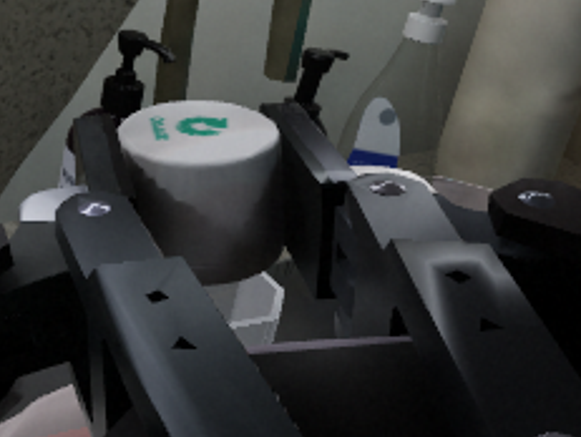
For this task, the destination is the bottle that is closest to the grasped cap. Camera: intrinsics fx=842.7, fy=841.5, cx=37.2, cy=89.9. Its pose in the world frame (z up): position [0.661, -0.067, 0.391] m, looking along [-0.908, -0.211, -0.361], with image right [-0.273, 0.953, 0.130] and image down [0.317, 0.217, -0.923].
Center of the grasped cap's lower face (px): (196, 238)
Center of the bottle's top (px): (215, 283)
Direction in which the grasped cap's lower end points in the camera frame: [0.06, 0.93, 0.36]
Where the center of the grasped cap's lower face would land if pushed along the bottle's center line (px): (190, 267)
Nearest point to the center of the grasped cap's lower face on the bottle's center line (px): (222, 253)
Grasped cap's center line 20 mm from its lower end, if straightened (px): (218, 146)
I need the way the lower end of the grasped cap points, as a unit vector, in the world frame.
[-0.05, 0.18, -0.98]
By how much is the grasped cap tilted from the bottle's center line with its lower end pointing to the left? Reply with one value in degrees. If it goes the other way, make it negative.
-10.5
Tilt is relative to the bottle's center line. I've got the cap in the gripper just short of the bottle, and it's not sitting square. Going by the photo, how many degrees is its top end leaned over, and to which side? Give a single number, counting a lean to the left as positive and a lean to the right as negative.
10.5°
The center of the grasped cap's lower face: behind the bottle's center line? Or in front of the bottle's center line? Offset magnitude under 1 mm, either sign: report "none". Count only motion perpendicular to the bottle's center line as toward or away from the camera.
Behind
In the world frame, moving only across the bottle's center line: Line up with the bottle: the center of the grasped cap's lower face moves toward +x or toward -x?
+x
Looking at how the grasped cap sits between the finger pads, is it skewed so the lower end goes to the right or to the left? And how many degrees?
Left, 0.1°
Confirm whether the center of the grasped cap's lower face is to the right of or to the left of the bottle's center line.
Left
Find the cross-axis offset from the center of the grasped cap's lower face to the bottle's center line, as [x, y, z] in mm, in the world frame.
[3.2, 5.3, 0.0]
